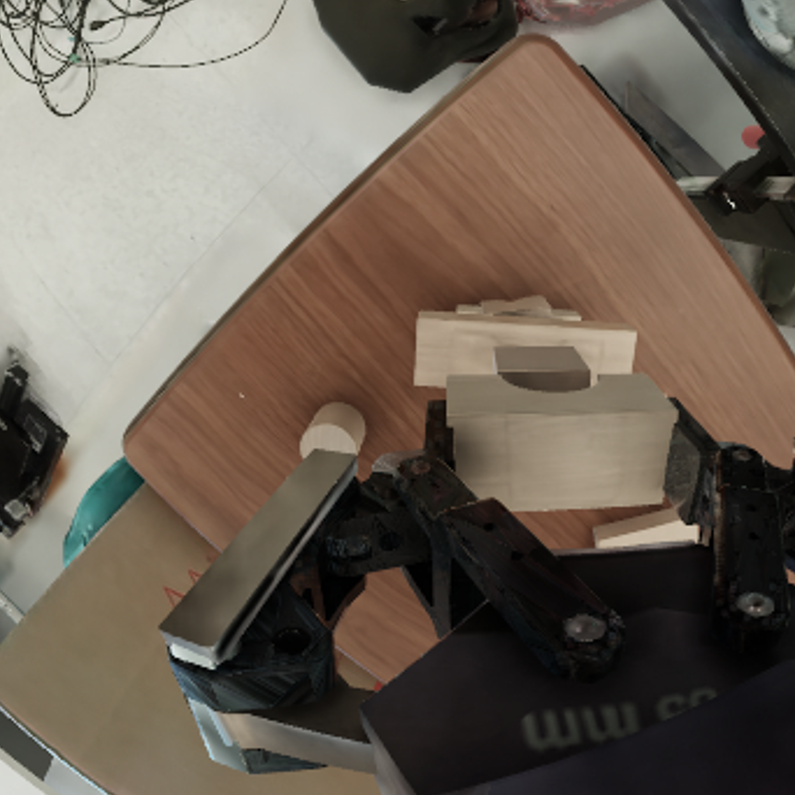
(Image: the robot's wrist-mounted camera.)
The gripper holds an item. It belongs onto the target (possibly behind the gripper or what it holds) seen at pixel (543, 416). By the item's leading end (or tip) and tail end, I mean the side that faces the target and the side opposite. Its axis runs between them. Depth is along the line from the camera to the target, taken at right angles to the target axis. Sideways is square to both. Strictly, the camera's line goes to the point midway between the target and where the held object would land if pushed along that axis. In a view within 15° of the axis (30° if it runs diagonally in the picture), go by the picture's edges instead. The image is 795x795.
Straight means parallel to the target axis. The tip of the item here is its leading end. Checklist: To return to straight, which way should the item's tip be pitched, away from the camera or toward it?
The tip should be pitched 3° away from the camera.
